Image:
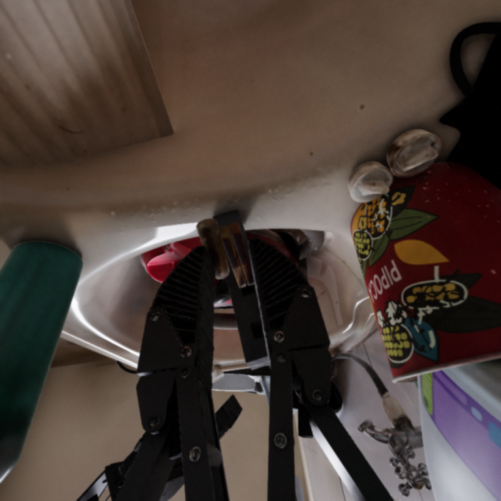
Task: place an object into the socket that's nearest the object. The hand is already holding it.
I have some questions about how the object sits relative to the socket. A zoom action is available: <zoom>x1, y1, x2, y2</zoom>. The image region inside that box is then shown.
<zoom>220, 220, 320, 320</zoom>
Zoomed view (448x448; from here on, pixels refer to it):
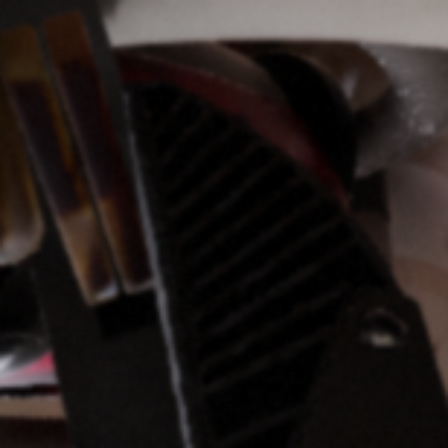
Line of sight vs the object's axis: 36 degrees
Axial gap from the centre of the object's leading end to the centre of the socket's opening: 14.1 mm
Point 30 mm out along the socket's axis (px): (96, 215)
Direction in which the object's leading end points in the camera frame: [0.16, 0.66, 0.74]
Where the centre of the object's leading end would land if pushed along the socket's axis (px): (131, 311)
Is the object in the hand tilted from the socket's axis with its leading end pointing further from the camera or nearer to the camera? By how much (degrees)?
6 degrees nearer
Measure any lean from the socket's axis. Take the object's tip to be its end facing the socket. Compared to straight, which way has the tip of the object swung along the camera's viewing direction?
Toward the camera
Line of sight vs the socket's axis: 28 degrees
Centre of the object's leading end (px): (117, 274)
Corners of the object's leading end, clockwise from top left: (76, 261), (144, 241), (158, 288), (88, 308)
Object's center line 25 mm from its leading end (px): (87, 180)
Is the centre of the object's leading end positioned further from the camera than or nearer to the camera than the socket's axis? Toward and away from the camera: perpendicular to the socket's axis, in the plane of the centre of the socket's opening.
Nearer
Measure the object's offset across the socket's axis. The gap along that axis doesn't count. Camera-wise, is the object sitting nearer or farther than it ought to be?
nearer
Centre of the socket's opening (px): (128, 301)
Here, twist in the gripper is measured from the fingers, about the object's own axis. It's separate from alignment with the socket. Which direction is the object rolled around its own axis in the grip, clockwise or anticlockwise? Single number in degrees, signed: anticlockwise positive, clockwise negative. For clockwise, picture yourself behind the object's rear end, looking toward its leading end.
+7
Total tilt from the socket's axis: 6 degrees
